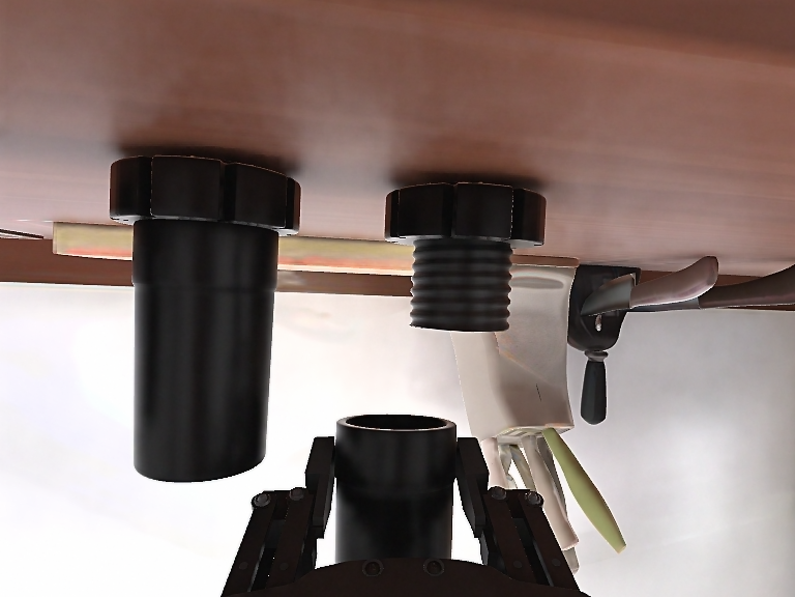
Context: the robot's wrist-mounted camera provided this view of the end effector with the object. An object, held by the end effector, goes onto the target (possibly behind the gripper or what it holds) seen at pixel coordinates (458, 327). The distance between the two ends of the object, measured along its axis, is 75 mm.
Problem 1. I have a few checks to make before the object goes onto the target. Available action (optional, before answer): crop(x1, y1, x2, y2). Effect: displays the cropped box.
crop(180, 177, 600, 597)
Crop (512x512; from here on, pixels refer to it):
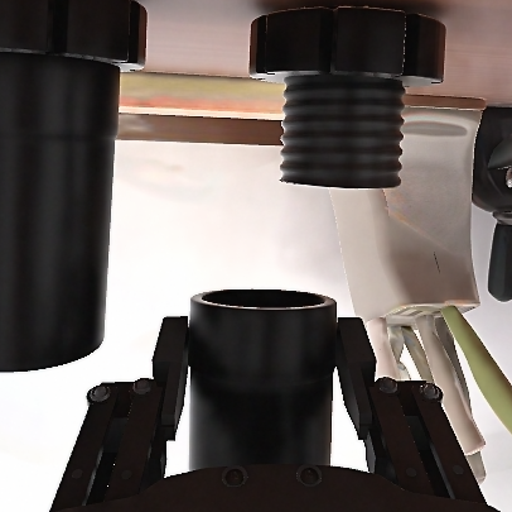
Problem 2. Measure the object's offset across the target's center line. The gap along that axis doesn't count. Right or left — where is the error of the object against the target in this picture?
Left
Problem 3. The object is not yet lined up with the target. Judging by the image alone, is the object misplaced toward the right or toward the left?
Toward the left
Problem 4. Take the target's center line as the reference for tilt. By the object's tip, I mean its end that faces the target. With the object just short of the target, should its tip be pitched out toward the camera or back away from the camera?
Out toward the camera
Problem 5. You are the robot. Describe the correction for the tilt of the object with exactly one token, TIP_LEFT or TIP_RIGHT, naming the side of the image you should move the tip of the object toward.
TIP_RIGHT
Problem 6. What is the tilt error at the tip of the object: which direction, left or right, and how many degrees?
Left, 2°
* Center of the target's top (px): [339, 182]
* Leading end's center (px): [263, 297]
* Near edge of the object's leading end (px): [257, 309]
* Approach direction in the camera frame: [0.04, -1.00, -0.03]
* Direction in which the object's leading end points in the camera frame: [0.02, -0.99, 0.10]
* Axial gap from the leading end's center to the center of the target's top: 35.0 mm
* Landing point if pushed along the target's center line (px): [268, 179]
